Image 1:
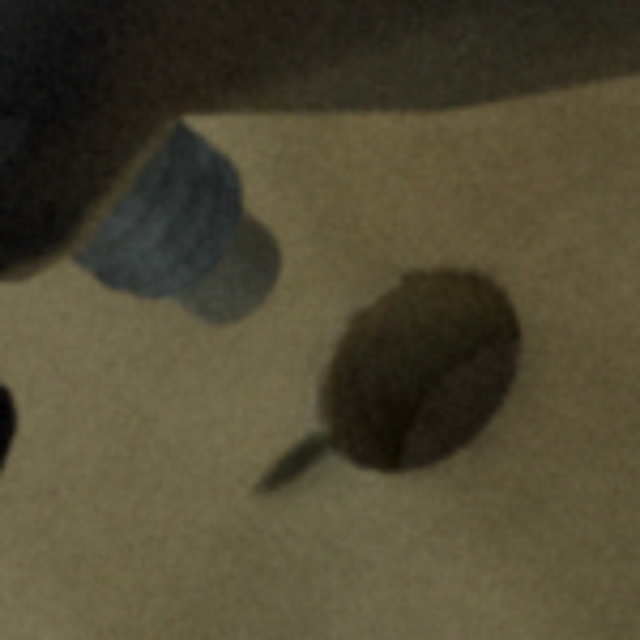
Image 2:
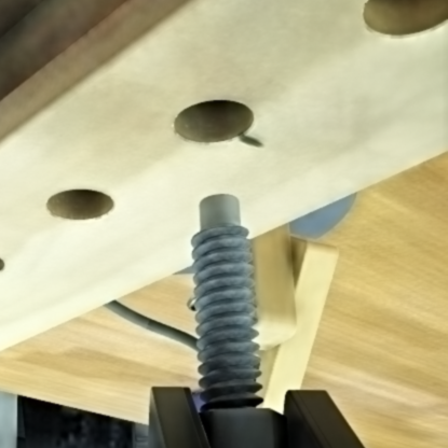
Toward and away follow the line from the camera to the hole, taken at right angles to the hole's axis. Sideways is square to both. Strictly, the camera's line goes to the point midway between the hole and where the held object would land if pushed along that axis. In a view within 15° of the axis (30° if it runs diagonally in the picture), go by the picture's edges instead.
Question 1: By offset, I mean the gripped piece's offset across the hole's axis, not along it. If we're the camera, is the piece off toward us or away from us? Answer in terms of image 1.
away from us
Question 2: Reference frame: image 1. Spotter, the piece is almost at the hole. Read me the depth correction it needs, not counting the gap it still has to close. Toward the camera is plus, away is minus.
+5 mm
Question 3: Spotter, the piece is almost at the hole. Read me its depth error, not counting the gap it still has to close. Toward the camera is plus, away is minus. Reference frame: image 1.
-5 mm
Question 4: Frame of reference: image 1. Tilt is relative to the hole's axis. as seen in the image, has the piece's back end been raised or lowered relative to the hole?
it's been lowered.
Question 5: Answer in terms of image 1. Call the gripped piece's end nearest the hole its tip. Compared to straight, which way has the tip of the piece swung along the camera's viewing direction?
Toward the camera
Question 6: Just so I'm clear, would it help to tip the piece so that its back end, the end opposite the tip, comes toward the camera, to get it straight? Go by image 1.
Yes
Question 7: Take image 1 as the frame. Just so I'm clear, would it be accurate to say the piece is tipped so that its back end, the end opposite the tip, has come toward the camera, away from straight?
No
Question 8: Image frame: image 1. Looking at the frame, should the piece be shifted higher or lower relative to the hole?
Higher
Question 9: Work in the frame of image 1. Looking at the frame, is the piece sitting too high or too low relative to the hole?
Too low
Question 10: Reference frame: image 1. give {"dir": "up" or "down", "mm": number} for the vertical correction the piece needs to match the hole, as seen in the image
{"dir": "up", "mm": 3}
